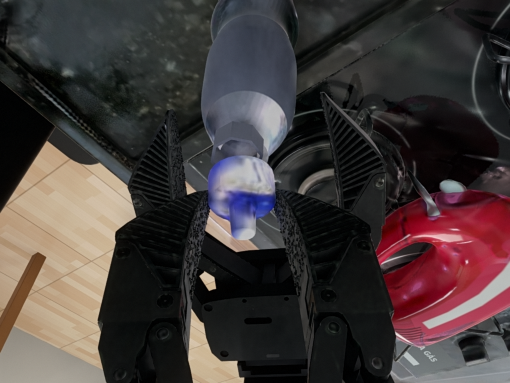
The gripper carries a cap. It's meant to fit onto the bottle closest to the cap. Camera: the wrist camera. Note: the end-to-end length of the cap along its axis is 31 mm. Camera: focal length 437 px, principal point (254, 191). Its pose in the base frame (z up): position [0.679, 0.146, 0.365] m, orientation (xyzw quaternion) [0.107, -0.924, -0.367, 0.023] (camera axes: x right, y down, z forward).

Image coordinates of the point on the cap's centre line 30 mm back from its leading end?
(243, 232)
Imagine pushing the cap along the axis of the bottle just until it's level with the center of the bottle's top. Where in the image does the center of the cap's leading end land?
(241, 168)
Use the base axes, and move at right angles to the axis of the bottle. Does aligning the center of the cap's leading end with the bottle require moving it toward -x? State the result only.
No
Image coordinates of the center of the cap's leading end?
(241, 177)
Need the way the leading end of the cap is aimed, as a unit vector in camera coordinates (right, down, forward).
[-0.05, -0.78, 0.63]
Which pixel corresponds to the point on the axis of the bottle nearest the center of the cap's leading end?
(235, 167)
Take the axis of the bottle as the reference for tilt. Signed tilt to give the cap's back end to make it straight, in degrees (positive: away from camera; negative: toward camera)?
-8°
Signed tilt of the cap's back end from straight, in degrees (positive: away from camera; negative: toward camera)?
+8°
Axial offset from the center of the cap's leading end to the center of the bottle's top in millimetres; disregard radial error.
6 mm
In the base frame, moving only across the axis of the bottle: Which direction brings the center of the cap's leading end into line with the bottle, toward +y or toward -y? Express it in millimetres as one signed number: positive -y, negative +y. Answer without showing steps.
5
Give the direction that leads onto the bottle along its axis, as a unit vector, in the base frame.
[0.00, 0.00, -1.00]
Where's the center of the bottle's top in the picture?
(236, 158)
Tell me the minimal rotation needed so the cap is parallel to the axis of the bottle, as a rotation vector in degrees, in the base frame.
[7, 7, 0]
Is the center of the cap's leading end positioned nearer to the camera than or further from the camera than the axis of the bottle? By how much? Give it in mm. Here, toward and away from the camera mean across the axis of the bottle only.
Further, 5 mm
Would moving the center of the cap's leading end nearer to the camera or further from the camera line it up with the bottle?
Nearer
